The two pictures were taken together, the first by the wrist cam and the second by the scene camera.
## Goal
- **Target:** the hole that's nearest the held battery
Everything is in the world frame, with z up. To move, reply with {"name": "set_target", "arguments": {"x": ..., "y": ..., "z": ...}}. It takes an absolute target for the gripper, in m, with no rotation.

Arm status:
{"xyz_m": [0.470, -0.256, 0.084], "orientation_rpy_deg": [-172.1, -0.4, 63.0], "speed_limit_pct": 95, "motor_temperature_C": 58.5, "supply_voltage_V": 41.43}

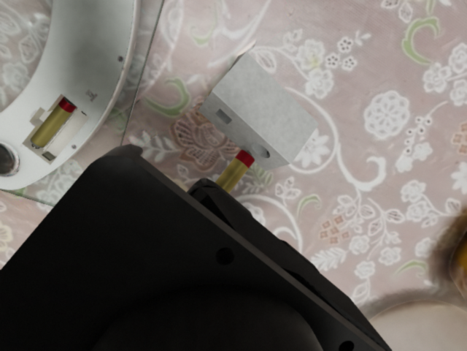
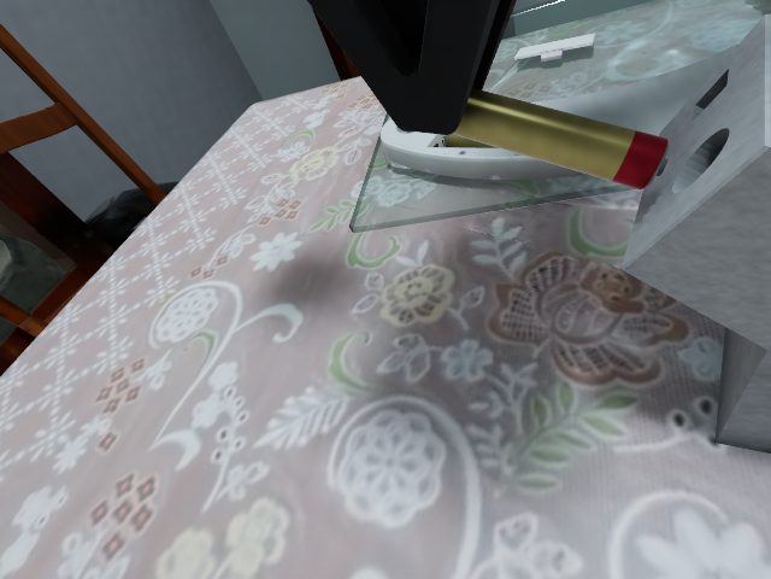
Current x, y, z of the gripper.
[0.470, -0.256, 0.084]
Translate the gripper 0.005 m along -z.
{"name": "set_target", "arguments": {"x": 0.470, "y": -0.256, "z": 0.079}}
